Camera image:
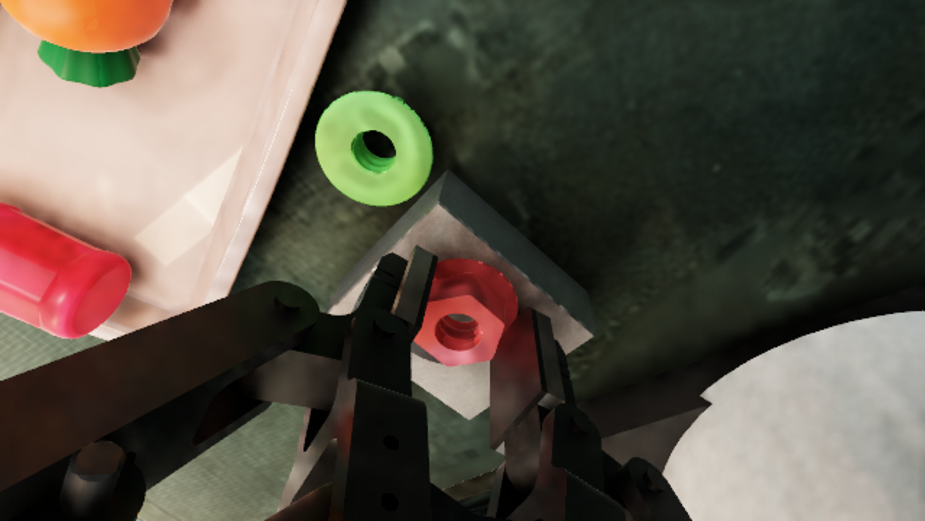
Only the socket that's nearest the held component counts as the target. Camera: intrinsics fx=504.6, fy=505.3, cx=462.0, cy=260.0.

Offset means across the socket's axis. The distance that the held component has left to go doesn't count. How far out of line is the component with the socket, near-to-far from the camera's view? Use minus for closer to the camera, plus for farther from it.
-6.7 mm
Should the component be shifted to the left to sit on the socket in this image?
Yes
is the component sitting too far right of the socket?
yes
